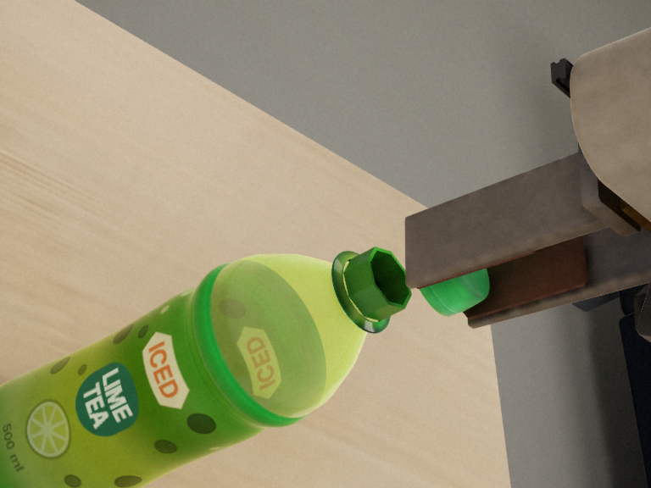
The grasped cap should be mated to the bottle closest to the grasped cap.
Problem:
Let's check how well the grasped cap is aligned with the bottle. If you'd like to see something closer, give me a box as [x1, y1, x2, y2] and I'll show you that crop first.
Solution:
[320, 210, 510, 400]
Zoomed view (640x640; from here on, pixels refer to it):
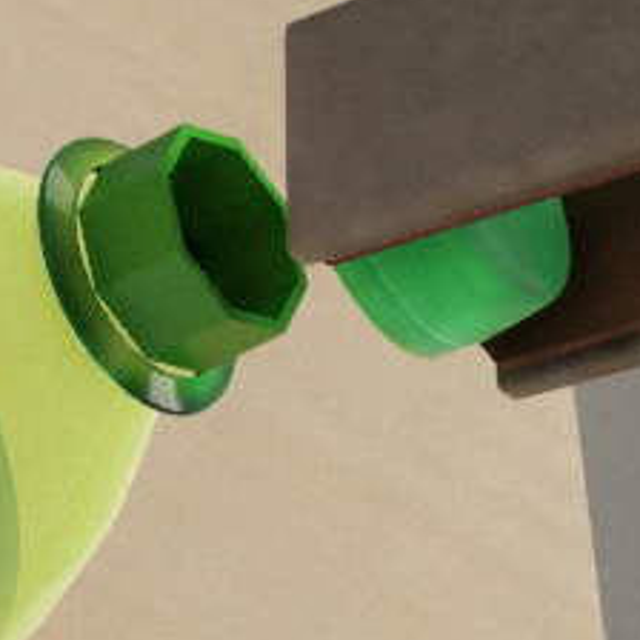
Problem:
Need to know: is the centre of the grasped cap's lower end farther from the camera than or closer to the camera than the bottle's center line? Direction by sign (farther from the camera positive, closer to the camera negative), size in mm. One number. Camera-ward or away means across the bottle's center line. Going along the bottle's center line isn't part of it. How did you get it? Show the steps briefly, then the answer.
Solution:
Leading end at (377, 233), bottle at (234, 227)
Gap along the axis ≈ 18.0 mm
Pushed straight on, it lands at (245, 299)
Its miss has a component of 22.4 px closer to the camera
Scale that way ≈ 4.86 px/mm
Offset = 22.4 / 4.86 = 4.6 mm
Answer: -4.6
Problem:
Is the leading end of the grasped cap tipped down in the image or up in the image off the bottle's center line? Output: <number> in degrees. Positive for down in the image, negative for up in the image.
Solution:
+1
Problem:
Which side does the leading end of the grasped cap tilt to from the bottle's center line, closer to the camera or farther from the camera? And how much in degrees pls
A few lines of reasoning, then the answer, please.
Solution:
If it were straight, the grasped cap would be seen about 60° from end-on
It's seen about 67° from end-on
Its rear end leans 67 - 60 = 7° farther from the camera, so its leading end points closer to the camera
Answer: closer, 7°
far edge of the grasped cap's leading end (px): (424, 209)
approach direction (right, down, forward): [-0.75, 0.39, 0.53]
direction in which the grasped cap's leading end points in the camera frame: [-0.80, 0.43, 0.42]
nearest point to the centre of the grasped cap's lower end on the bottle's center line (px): (365, 161)
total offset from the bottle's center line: 8.6 mm
